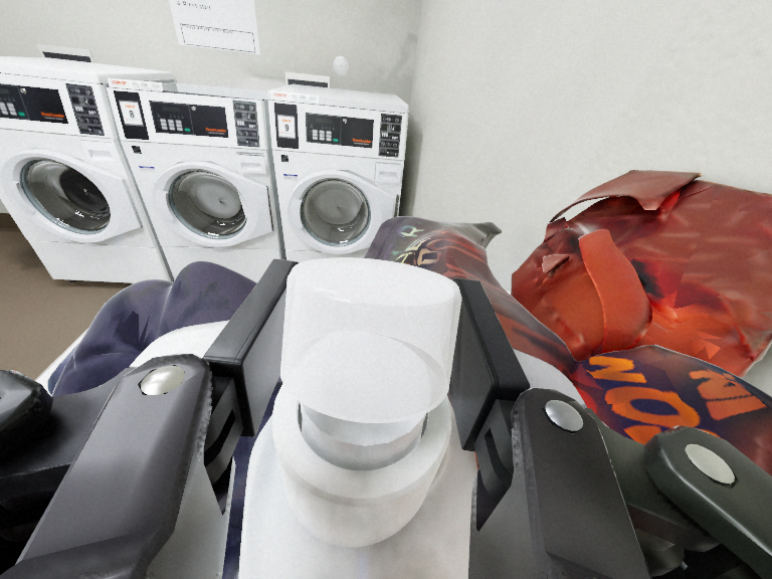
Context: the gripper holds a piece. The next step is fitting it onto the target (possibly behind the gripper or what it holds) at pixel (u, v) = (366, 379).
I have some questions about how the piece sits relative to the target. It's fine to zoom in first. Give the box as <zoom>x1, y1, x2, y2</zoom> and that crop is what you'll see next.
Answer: <zoom>180, 219, 540, 579</zoom>
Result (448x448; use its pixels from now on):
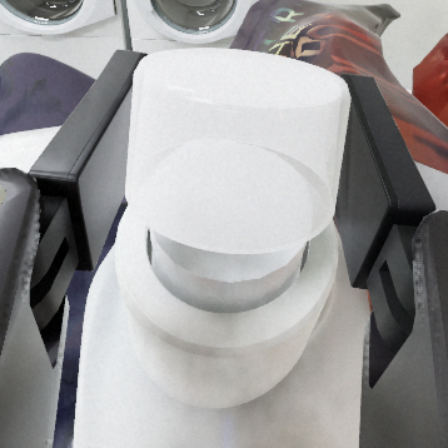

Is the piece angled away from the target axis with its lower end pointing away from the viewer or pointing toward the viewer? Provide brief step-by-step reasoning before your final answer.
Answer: If it were straight, the piece would be seen about 39° from end-on
It's seen about 60° from end-on
Its back end leans 60 - 39 = 21° away from the viewer, so its lower end points toward the viewer
=> toward

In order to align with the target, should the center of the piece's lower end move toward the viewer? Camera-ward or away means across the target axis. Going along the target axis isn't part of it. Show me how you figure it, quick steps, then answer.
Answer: Lower end at [233, 182], target at [232, 199]
Gap along the axis ≈ 10.4 mm
Pushed straight on, it lands at [230, 210]
Its miss has a component of 10.8 px toward the viewer
Scale that way ≈ 3.48 px/mm
Offset = 10.8 / 3.48 = 3.1 mm
=> no

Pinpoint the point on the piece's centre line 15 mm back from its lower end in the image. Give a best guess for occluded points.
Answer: [240, 120]

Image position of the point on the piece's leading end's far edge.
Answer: [236, 141]

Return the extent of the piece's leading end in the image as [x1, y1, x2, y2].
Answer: [124, 140, 335, 254]

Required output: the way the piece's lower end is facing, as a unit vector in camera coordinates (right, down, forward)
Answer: [-0.12, 0.96, 0.26]

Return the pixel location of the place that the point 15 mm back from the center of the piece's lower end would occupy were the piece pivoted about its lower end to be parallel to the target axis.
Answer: [237, 133]

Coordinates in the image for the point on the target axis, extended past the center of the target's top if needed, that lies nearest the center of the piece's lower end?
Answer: [234, 171]
